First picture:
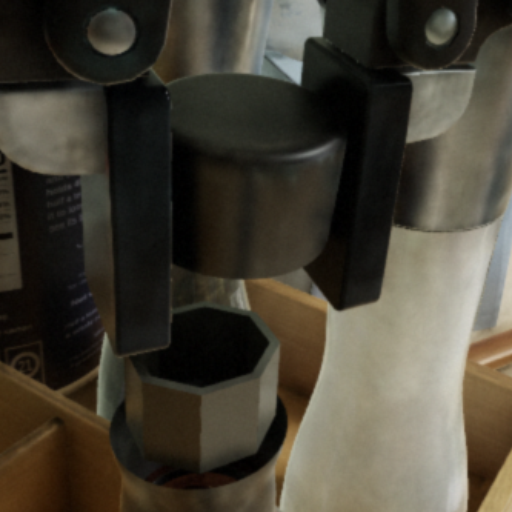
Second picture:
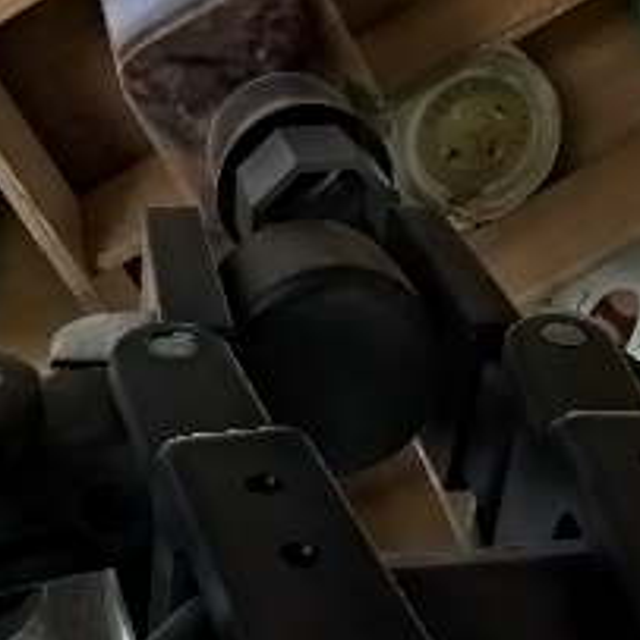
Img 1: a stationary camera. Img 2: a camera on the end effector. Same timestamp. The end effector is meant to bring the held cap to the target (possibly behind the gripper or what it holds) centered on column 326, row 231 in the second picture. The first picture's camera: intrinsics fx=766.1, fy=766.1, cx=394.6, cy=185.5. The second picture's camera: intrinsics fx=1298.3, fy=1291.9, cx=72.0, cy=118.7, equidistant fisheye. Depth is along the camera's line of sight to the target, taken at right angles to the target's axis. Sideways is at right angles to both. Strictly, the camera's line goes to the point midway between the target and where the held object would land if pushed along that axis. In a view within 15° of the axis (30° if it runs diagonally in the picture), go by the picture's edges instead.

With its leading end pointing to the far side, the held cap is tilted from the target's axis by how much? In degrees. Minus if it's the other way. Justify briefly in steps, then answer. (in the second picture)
If it were straight, the held cap would be seen about 31° from end-on
It's seen about 26° from end-on
Its back end leans 31 - 26 = 5° to the near side, so its leading end points to the far side
=> 5
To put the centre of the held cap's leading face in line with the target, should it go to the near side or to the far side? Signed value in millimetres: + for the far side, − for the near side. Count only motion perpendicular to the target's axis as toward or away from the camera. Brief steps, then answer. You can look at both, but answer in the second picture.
The second picture: leading end at [302, 319], target at [326, 231]
The first picture: leading end at [237, 223], target at [203, 344]
Let g be the gap along the axis, d the offset away from the second picture's camera, and s the offset to the right in the second picture
s ≈ -7.7 mm
In the second picture it looks 8.4 mm out along the axis: 0.46 g + 0.88 d + 0.04 s = 8.4
In the first picture it looks 17.0 mm out along the axis: 0.8 g + 0.42 d - 0.43 s = 17.0
Solving: g = 16.4 mm, d = 1.3 mm
=> -1.3
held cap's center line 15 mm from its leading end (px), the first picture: [245, 132]
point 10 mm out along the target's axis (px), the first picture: [204, 286]
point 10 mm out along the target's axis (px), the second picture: [342, 263]
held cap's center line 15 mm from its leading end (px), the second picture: [327, 370]
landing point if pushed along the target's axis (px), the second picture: [278, 262]
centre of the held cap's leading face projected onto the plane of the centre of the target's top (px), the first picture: [234, 318]
